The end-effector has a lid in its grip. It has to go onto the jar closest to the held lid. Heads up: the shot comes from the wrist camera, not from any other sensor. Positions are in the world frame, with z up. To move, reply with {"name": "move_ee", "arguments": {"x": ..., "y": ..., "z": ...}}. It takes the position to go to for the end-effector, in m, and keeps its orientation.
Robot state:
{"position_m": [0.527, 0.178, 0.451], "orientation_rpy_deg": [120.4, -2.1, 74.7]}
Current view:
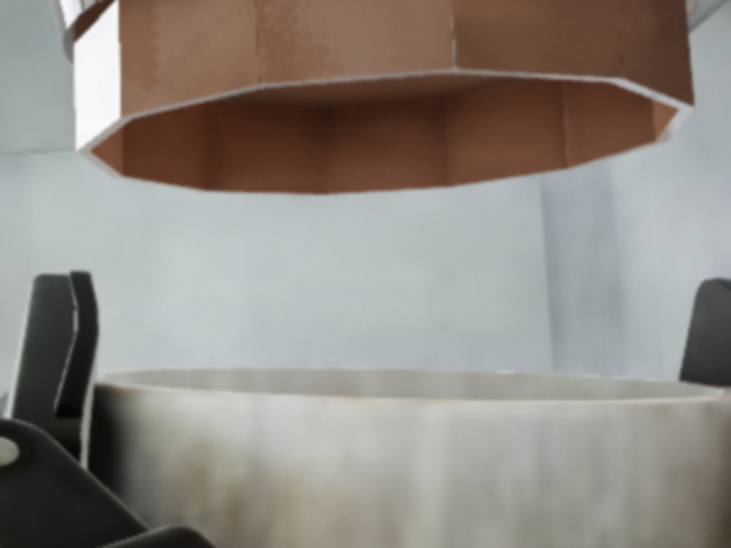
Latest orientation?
[120.4, -2.1, 74.7]
